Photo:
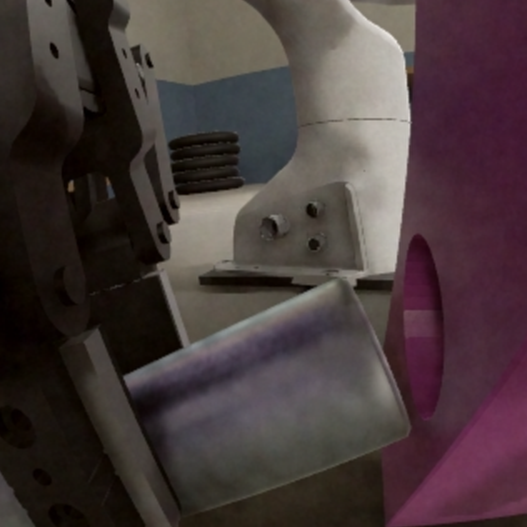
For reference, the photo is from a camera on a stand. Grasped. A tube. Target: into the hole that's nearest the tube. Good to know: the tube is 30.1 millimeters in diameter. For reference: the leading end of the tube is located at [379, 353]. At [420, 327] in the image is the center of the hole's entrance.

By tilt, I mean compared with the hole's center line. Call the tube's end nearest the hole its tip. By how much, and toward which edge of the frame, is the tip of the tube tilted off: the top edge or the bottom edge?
21° toward the top edge
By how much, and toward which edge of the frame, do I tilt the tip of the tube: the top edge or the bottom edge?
21° toward the bottom edge
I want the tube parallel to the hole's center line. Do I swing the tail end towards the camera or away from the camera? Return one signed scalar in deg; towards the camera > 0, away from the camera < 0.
3
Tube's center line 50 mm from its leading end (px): [140, 451]
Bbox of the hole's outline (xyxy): [403, 234, 444, 420]
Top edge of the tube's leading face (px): [344, 275]
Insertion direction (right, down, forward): [0.99, -0.05, -0.15]
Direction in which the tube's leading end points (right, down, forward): [0.90, -0.40, -0.18]
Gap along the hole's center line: 7.6 mm
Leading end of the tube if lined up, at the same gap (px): [378, 329]
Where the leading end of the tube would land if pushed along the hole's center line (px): [421, 351]
